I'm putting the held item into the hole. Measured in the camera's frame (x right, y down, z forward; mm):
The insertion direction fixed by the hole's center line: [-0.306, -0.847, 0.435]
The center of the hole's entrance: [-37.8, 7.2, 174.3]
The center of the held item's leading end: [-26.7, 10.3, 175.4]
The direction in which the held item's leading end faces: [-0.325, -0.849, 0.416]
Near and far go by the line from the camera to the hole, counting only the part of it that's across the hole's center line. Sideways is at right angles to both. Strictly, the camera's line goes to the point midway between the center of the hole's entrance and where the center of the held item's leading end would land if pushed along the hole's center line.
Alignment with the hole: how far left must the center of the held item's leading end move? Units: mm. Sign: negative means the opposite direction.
10
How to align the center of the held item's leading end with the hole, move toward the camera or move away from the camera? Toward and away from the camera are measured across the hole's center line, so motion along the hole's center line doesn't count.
toward
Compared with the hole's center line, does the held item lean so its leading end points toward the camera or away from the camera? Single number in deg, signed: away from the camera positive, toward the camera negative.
-1
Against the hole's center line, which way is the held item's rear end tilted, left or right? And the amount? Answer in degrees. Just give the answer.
1° right
